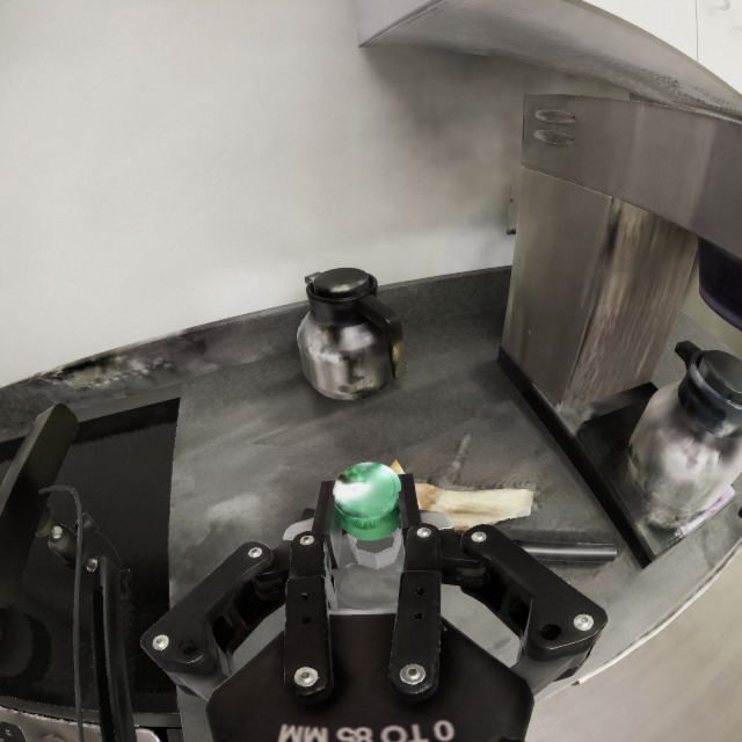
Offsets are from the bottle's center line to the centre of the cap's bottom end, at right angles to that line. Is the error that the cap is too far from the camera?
Yes
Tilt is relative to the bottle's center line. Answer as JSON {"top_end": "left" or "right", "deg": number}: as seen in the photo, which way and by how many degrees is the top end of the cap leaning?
{"top_end": "left", "deg": 3}
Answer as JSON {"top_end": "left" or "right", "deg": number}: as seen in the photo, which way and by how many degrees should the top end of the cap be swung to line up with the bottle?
{"top_end": "right", "deg": 3}
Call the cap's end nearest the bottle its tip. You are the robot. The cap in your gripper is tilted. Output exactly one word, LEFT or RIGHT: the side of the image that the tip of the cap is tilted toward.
RIGHT
